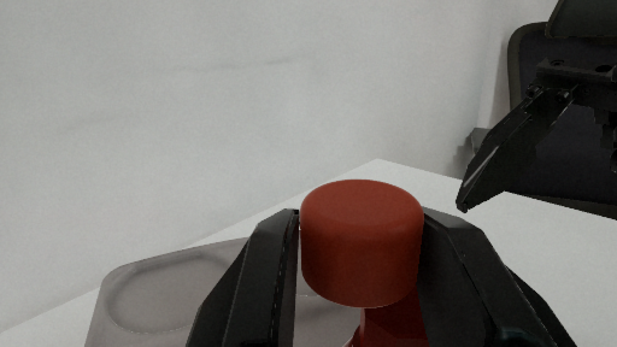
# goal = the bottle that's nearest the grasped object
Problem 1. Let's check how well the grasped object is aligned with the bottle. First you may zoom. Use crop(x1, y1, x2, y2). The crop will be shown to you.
crop(220, 27, 540, 347)
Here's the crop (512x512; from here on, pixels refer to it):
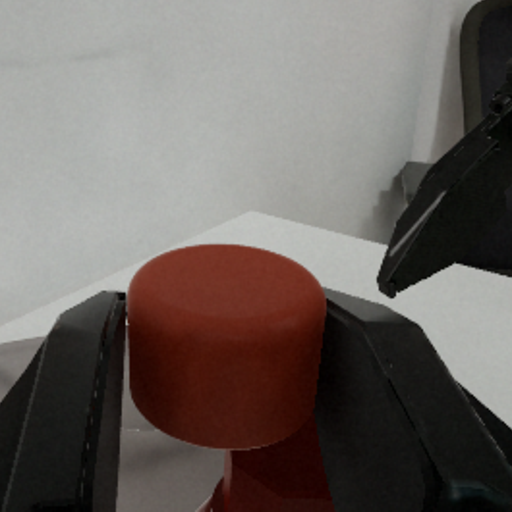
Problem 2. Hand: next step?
Move the grasped object 13.7 mm right. Then slide it straight on.
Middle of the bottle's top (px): (300, 443)
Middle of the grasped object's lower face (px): (220, 385)
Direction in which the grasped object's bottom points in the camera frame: [0.02, 0.92, 0.40]
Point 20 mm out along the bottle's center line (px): (312, 340)
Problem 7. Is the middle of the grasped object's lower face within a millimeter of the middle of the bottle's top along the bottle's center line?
No
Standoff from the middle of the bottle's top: 8.9 mm
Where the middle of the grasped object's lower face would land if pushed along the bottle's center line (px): (218, 428)
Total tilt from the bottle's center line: 1 degree
